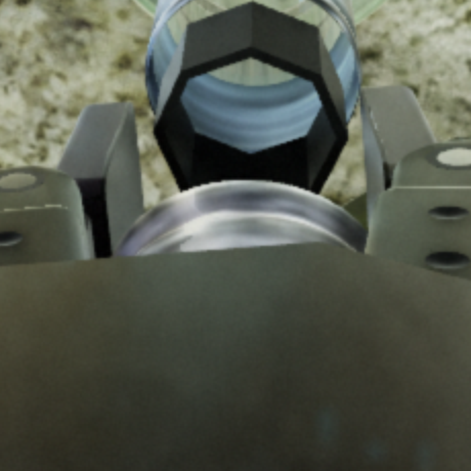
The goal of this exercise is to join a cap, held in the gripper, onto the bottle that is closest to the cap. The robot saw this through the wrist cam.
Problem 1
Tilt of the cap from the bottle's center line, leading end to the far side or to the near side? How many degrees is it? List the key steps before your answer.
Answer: If it were straight, the cap would be seen about 34° from end-on
It's seen about 42° from end-on
Its back end leans 42 - 34 = 8° to the far side, so its leading end points to the near side
So: near side, 8°
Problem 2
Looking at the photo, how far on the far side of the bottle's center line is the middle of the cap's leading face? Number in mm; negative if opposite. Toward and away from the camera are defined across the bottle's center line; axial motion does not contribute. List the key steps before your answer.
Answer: Leading end at [247, 288], bottle at [250, 135]
Gap along the axis ≈ 30.5 mm
Pushed straight on, it lands at [252, 148]
Its miss has a component of 13.4 px to the far side
Scale that way ≈ 7.07 px/mm
Offset = 13.4 / 7.07 = 1.9 mm
So: 1.9
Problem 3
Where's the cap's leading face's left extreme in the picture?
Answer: [106, 283]
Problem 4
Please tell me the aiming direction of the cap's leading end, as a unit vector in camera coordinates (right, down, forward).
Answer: [0.09, -0.48, 0.87]
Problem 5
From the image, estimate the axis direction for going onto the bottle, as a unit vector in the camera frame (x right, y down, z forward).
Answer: [0.13, -0.36, 0.92]
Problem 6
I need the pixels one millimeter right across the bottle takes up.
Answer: 8.0
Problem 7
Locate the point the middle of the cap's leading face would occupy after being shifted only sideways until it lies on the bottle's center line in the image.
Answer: [245, 273]
